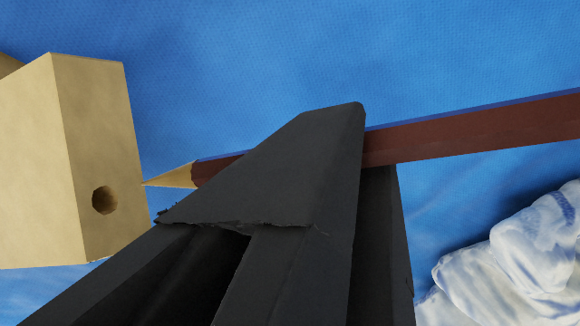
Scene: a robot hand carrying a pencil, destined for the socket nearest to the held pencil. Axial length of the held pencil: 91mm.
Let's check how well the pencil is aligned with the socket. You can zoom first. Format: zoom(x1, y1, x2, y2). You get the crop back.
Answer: zoom(50, 30, 280, 260)
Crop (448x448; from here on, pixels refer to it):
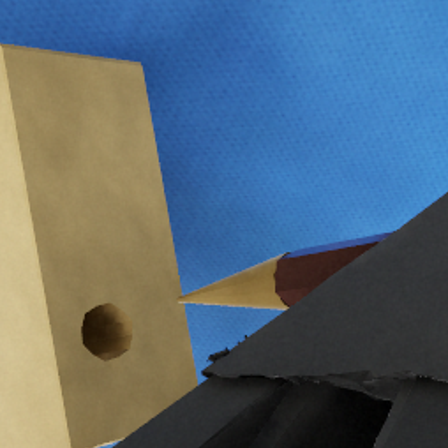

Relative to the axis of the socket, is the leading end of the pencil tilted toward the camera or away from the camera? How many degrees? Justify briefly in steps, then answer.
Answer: If it were straight, the pencil would be seen about 38° from end-on
It's seen about 39° from end-on
Its rear end leans 39 - 38 = 1° away from the camera, so its leading end points toward the camera
Final answer: 1° toward

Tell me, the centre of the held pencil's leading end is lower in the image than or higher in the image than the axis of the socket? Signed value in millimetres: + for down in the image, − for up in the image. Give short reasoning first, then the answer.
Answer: Leading end at (178, 299), socket at (107, 331)
Gap along the axis ≈ 17.9 mm
Pushed straight in, it lands at (94, 317)
Its miss has a component of 16.2 px up in the image
Scale that way ≈ 7.27 px/mm
Offset = 16.2 / 7.27 = 2.2 mm
Final answer: -2.2

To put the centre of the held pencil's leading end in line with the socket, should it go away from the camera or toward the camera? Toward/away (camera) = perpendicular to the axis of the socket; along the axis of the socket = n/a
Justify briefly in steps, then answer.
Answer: Leading end at (178, 299), socket at (107, 331)
Gap along the axis ≈ 17.9 mm
Pushed straight in, it lands at (94, 317)
Its miss has a component of 9.6 px toward the camera
Scale that way ≈ 6.66 px/mm
Offset = 9.6 / 6.66 = 1.4 mm
Final answer: Away

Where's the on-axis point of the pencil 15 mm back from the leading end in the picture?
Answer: (264, 285)

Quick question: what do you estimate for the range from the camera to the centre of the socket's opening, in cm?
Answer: 12.6 cm

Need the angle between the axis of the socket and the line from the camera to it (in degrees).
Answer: 34

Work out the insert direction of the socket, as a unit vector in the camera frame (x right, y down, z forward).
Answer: [-0.83, 0.16, 0.54]

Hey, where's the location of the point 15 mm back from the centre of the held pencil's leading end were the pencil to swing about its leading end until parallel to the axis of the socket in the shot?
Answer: (261, 282)

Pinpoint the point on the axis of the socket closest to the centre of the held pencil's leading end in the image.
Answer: (191, 315)
